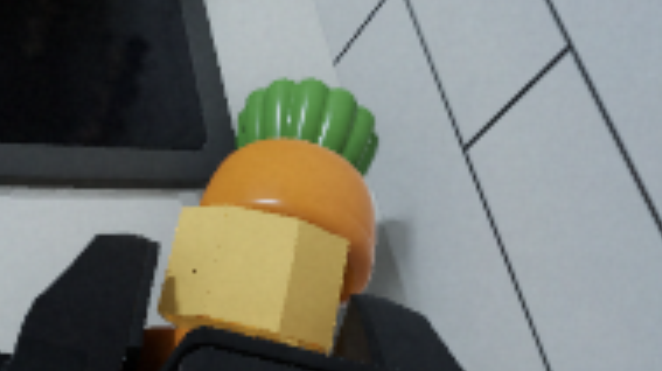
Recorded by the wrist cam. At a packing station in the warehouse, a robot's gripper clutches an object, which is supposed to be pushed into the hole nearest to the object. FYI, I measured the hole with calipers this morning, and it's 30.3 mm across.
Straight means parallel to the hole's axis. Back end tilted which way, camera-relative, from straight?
Away from the camera.
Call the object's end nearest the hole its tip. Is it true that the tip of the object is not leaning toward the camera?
No
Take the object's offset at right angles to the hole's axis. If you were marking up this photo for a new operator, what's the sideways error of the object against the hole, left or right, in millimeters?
Left, 3.6 mm
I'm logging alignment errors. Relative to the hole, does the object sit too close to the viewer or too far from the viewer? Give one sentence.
It sits too close to the viewer.
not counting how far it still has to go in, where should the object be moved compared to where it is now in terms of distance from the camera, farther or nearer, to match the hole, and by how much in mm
farther, 20.9 mm
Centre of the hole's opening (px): [277, 268]
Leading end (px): [265, 231]
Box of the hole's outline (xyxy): [201, 221, 354, 310]
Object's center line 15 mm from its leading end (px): [247, 318]
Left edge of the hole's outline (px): [200, 249]
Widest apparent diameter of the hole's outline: 157 px
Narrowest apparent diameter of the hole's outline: 84 px
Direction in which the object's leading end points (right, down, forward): [0.20, -0.89, 0.41]
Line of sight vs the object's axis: 78.2°
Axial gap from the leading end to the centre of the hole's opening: 6.2 mm
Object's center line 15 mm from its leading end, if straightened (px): [247, 306]
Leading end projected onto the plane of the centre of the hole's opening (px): [272, 203]
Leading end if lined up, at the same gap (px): [270, 296]
